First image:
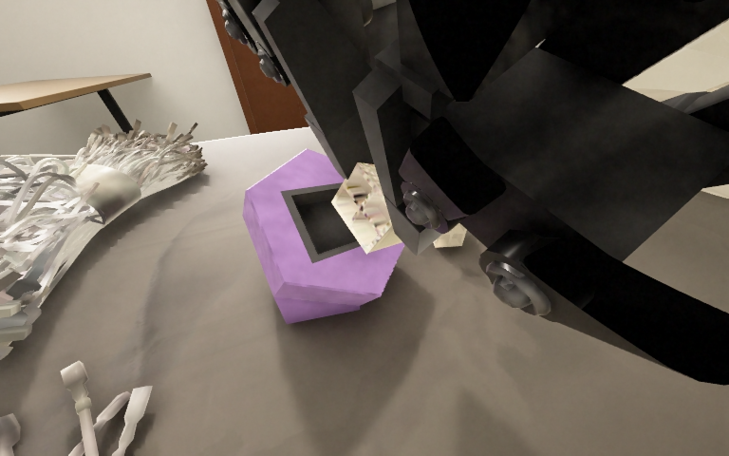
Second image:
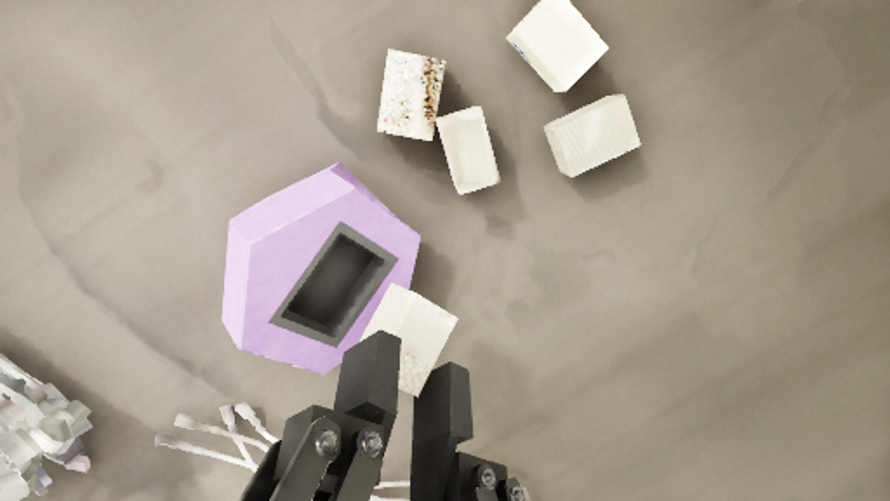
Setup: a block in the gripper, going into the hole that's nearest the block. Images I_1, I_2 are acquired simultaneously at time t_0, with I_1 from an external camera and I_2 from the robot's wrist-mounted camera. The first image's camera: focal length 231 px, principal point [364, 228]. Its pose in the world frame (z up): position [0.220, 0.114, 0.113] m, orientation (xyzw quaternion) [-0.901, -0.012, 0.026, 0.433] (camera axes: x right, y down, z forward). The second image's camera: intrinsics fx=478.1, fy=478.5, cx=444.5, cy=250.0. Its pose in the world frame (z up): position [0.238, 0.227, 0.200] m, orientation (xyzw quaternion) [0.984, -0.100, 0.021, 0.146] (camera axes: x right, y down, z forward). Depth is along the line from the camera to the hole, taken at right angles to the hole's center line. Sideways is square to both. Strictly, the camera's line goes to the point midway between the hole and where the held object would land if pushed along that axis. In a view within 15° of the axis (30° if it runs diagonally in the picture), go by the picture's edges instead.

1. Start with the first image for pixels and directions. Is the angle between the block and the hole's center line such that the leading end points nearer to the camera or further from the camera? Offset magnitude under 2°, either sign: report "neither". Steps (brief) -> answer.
Leading end at [377, 221]
10 mm back along its center line: [398, 197]
If it were straight, that would be at [397, 203]
The difference has a component of 6.2 px further from the camera
At about 2.46 px/mm, that's 6.2 / 2.46 = 2.5 mm
Its back end leans asin(2.5 / 10) = 14° that way, so its leading end points nearer to the camera
So: Nearer
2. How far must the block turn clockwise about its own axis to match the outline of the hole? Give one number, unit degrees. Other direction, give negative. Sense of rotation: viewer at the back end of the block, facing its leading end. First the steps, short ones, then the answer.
Across its leading end, its midline runs from [361, 200] to [395, 245]
Matched to the hole, that would run from [361, 200] to [395, 245]
So it's rolled about 0°
So: 0
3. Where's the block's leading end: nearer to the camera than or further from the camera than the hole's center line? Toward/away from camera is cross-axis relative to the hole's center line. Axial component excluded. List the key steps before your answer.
The first image: leading end at [377, 221], hole at [340, 215]
The second image: leading end at [392, 331], hole at [338, 288]
Let g be the gap along the axis, d the offset away from the first image's camera, and s the offset to the right in the first image
s ≈ 10.4 mm
In the first image it looks 5.0 mm out along the axis: 0.63 g + 0.77 d - 0.08 s = 5.0
In the second image it looks 19.9 mm out along the axis: 0.64 g - 0.5 d + 0.59 s = 19.9
Solving: g = 16.7 mm, d = -6.1 mm
So: Nearer
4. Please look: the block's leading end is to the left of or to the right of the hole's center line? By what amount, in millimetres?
10.4 mm right
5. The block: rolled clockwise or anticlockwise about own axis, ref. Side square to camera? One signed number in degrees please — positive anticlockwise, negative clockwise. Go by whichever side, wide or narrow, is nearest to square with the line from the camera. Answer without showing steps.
-25
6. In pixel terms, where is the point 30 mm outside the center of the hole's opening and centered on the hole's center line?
[384, 157]
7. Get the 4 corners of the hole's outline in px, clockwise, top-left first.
[291, 195], [358, 185], [383, 231], [317, 254]
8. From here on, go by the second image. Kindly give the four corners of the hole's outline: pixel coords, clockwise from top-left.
[339, 232], [390, 263], [336, 338], [280, 316]
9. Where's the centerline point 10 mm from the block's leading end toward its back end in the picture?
[410, 342]
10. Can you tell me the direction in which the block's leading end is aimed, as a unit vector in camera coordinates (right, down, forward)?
[-0.59, -0.15, 0.79]
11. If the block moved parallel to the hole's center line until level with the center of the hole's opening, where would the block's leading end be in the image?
[363, 304]
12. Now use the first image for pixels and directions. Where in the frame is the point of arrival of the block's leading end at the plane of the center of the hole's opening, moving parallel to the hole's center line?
[353, 244]
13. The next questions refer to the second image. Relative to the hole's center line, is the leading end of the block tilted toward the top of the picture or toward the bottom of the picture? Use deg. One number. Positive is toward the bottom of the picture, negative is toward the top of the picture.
8
